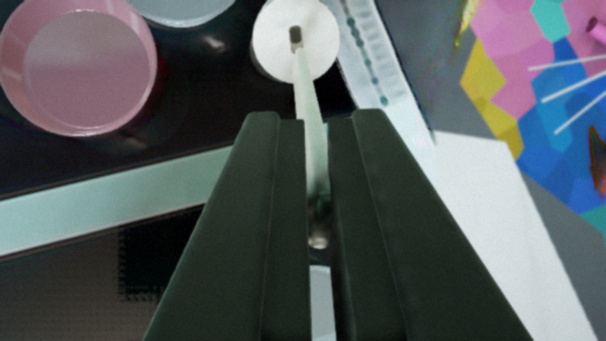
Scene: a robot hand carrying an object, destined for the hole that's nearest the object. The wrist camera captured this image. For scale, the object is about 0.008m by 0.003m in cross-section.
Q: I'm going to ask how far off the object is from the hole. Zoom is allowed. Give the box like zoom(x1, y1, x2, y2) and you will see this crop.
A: zoom(250, 10, 350, 110)
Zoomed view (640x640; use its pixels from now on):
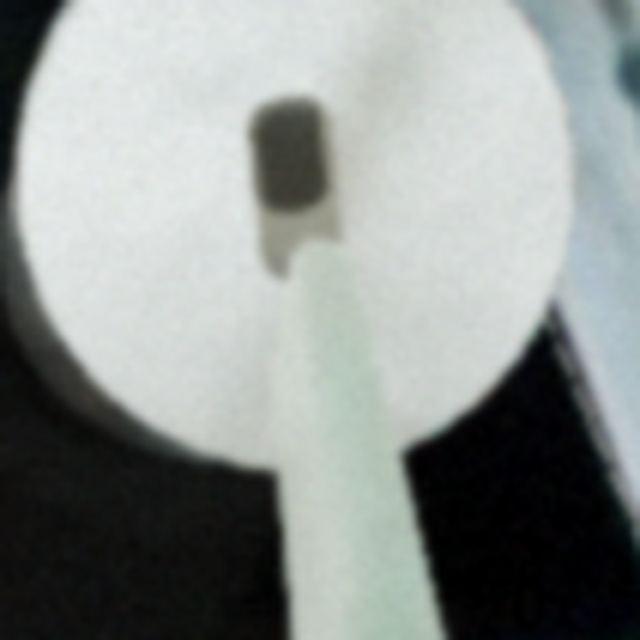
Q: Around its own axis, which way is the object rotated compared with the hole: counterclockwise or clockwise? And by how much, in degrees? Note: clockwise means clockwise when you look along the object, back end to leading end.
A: 16° clockwise
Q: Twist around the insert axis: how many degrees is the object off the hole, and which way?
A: 16°, clockwise
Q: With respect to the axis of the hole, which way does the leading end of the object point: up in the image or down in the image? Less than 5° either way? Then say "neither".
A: neither
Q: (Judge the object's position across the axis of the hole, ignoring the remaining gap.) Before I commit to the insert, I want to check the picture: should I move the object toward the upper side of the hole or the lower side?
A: Move it toward the upper side in the picture.
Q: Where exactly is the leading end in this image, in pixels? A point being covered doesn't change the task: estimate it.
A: (312, 327)
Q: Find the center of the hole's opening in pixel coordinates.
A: (296, 189)
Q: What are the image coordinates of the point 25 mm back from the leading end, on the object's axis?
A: (329, 438)
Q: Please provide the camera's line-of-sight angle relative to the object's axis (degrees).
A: 10
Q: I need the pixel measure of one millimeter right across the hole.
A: 19.1
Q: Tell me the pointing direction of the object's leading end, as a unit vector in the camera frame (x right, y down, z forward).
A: [-0.03, -0.35, 0.93]
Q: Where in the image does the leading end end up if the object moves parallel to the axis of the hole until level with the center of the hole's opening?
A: (299, 255)
